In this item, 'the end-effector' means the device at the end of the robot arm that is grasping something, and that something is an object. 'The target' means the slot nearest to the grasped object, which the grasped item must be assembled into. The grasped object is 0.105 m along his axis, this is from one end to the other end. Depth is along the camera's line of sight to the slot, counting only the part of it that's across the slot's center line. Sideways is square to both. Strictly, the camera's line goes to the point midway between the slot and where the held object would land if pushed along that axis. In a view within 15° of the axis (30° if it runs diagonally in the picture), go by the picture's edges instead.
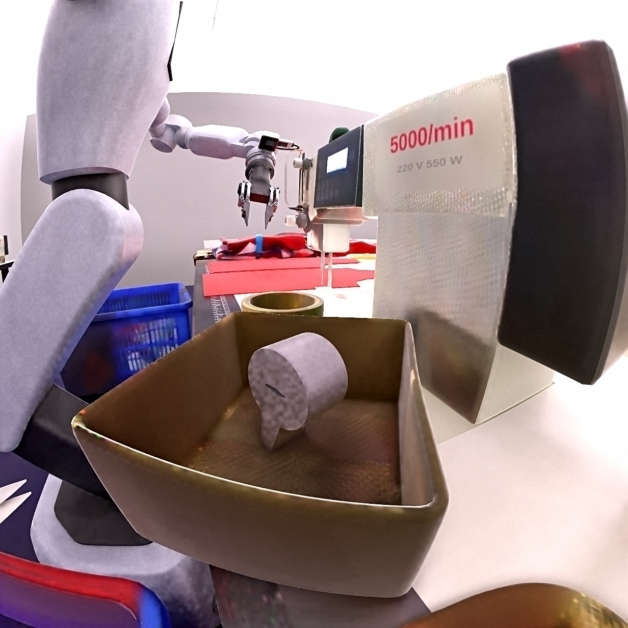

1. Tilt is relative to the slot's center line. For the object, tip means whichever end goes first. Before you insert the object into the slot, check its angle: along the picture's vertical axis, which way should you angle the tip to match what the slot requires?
Down
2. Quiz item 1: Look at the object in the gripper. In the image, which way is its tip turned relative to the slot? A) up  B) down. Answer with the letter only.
A
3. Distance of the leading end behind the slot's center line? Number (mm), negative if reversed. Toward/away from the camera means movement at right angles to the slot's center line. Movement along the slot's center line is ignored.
2.6
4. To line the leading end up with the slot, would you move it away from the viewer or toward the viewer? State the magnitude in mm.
Toward, 2.6 mm
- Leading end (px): (28, 486)
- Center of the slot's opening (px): (275, 390)
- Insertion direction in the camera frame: [0.66, -0.20, 0.72]
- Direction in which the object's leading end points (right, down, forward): [0.56, -0.35, 0.75]
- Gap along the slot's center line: 109.1 mm
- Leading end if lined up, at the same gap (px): (30, 493)
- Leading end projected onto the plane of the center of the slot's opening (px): (269, 387)
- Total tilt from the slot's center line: 10 degrees
